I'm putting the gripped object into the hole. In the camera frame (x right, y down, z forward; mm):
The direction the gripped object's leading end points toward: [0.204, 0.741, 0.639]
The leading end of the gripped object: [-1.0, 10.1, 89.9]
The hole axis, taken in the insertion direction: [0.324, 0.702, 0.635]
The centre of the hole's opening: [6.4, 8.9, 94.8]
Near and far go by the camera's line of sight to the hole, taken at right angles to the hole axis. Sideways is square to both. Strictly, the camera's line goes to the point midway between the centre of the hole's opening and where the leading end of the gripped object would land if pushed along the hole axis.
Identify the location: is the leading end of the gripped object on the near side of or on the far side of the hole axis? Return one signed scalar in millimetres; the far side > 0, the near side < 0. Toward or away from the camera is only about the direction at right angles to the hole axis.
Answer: -2.4
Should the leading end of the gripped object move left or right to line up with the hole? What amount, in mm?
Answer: right, 7.3 mm
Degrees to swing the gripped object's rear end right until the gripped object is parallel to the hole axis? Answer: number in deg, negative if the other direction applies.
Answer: -7
